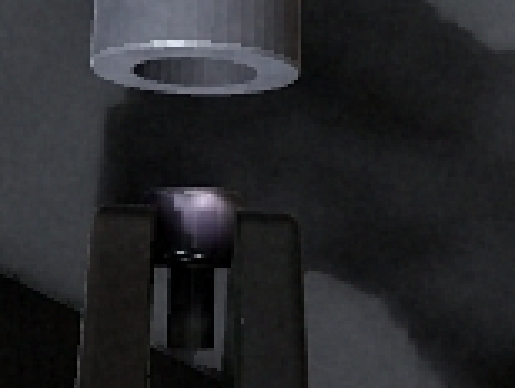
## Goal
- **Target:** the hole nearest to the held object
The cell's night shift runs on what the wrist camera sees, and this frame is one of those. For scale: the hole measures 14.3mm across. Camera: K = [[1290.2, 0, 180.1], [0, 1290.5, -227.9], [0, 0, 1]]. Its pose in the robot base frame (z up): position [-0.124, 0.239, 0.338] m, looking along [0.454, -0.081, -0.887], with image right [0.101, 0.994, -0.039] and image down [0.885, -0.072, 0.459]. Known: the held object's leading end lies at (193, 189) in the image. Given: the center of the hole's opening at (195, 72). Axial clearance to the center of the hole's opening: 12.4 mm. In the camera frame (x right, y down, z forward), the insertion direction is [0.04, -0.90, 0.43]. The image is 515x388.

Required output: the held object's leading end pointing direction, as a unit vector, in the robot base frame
[-0.66, 0.06, -0.75]
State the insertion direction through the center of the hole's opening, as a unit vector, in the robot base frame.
[-0.60, 0.07, -0.80]
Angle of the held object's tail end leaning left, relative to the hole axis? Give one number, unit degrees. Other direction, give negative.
-1
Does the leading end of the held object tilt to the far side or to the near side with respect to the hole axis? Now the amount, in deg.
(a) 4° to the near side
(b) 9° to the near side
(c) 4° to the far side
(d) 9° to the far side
a
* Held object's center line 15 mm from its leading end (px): (190, 337)
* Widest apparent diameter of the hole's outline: 127 px
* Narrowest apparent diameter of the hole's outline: 29 px
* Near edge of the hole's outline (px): (195, 57)
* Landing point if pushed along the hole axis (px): (197, 77)
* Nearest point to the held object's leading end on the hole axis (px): (191, 186)
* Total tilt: 5°
